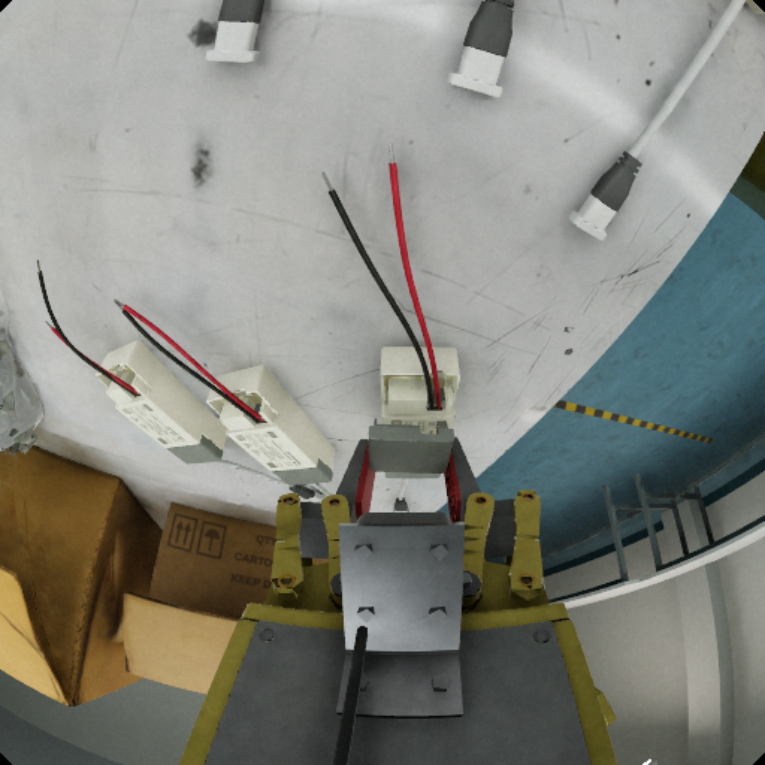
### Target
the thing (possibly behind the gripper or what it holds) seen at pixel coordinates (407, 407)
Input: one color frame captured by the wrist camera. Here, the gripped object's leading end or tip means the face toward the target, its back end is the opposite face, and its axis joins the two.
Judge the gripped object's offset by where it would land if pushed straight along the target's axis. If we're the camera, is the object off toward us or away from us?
away from us

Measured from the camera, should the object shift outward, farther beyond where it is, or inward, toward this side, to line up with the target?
Inward

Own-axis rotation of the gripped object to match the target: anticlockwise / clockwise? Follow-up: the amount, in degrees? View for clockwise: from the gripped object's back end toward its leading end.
anticlockwise, 3.0 deg

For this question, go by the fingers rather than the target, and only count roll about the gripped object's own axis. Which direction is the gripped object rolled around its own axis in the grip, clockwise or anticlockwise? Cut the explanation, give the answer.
clockwise

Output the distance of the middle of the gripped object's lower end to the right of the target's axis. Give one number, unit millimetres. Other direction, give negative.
+0.9

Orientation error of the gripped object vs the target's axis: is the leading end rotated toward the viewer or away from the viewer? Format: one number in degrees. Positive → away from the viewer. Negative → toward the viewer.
+11.3

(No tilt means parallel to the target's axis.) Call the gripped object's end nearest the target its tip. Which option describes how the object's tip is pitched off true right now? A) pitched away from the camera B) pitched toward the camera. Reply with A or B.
A

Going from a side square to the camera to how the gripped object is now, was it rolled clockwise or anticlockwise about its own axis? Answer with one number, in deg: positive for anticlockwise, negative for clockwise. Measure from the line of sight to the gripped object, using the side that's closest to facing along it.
-4.7

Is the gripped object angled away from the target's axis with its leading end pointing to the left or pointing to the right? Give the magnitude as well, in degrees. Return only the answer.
0.0 deg
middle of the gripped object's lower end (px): (409, 433)
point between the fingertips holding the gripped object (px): (409, 457)
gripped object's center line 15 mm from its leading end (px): (409, 455)
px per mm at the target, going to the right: 1.9
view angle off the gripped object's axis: 47.2 deg
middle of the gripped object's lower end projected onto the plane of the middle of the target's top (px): (408, 413)
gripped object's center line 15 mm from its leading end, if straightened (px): (409, 459)
